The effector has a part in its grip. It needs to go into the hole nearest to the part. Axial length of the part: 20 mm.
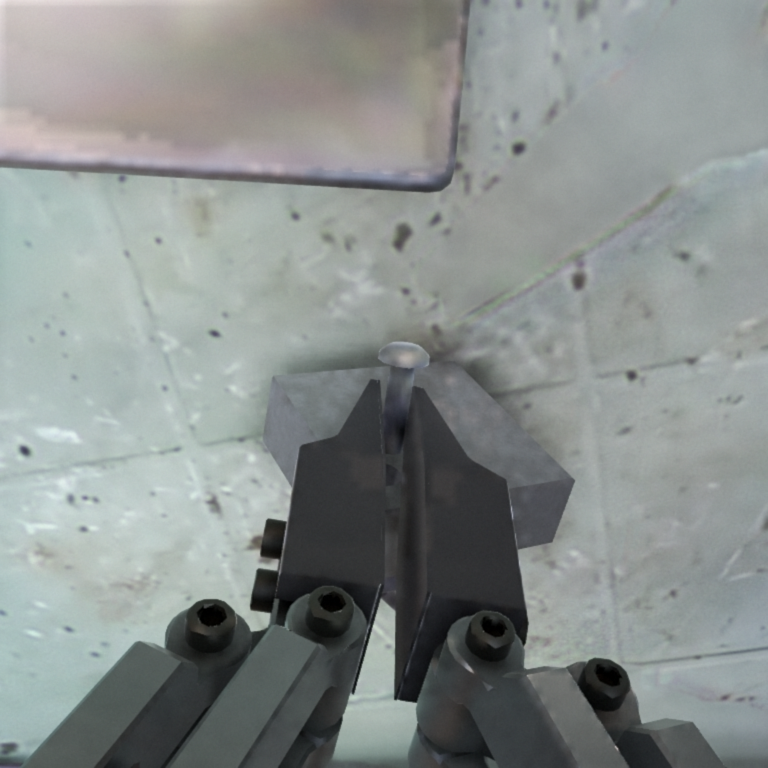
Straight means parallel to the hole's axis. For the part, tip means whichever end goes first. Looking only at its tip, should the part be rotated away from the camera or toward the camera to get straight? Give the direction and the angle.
Away from the camera, 9°
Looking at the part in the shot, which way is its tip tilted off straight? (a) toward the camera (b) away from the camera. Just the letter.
a
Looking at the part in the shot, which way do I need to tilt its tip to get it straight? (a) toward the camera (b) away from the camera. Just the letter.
b
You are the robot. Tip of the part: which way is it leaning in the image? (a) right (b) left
a
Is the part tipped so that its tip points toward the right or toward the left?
Its tip points toward the right.
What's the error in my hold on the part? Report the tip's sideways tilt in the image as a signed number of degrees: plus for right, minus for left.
4°
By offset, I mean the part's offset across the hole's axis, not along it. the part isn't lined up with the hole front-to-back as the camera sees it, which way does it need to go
forward, toward the camera
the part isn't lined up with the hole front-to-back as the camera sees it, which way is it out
back, away from the camera
